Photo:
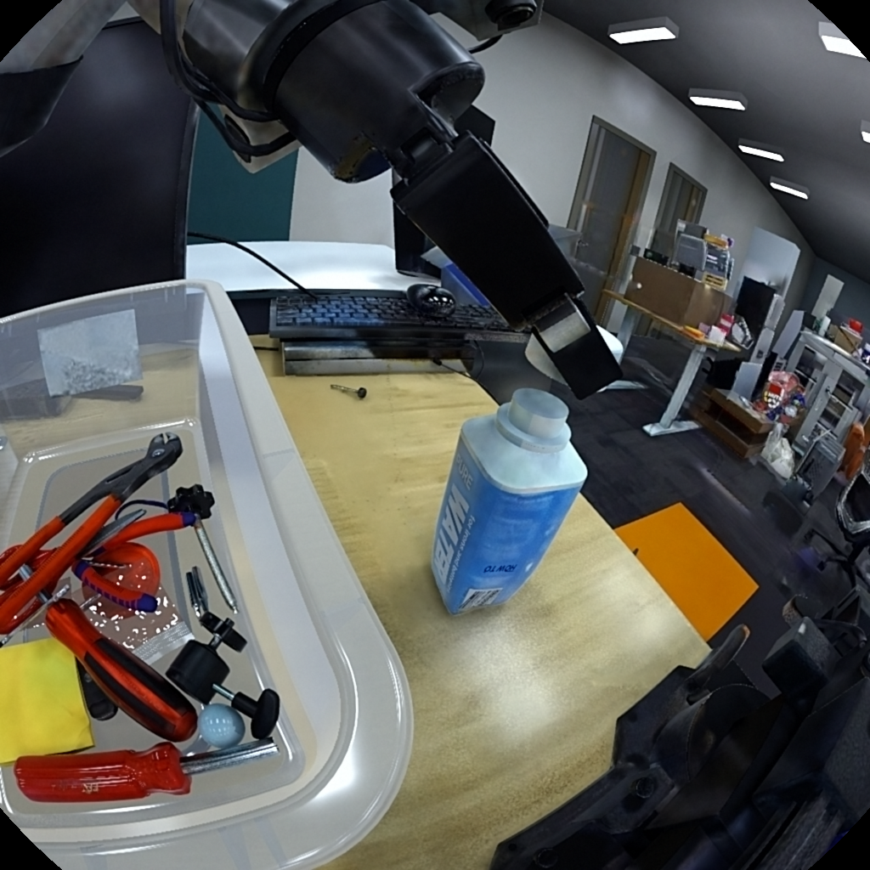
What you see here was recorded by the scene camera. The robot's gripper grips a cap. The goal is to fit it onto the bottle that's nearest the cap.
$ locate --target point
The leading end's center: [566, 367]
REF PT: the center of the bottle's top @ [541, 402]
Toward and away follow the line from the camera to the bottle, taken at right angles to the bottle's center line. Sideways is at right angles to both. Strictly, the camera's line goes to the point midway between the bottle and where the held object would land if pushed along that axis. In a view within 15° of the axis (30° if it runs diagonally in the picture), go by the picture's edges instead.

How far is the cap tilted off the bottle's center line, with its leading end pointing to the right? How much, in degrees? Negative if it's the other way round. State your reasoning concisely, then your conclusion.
Leading end at [566, 367]
10 mm back along its center line: [574, 348]
If it were straight, that would be at [573, 348]
The difference has a component of 1.6 px to the right
At about 2.22 px/mm, that's 1.6 / 2.22 = 0.7 mm
Its back end leans asin(0.7 / 10) = 4° that way, so its leading end points to the left
Final answer: -4
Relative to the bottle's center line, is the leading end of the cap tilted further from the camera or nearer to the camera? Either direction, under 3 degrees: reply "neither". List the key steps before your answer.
If it were straight, the cap would be seen about 71° from end-on
It's seen about 71° from end-on
Its back end leans 71 - 71 = 0°
Final answer: neither
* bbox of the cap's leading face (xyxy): [525, 346, 605, 392]
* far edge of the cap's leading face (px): [570, 355]
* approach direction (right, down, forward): [-0.17, 0.81, 0.55]
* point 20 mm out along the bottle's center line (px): [554, 365]
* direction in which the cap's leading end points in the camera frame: [-0.23, 0.78, 0.58]
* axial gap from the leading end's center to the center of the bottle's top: 20.3 mm
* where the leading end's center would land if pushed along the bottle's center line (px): [552, 405]
